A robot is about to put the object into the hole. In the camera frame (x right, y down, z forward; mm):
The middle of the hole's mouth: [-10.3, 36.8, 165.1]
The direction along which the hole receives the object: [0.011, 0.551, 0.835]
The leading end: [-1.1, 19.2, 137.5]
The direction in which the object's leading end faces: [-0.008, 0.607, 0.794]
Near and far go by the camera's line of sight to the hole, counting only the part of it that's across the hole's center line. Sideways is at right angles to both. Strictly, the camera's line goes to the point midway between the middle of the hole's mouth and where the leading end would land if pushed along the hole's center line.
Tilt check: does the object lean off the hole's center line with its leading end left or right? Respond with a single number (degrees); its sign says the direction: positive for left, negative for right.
2
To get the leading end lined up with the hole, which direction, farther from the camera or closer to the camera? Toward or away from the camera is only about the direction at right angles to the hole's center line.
Farther
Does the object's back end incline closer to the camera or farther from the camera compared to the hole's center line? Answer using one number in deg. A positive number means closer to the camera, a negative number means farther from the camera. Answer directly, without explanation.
-4
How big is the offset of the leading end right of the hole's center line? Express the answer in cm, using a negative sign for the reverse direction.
0.9
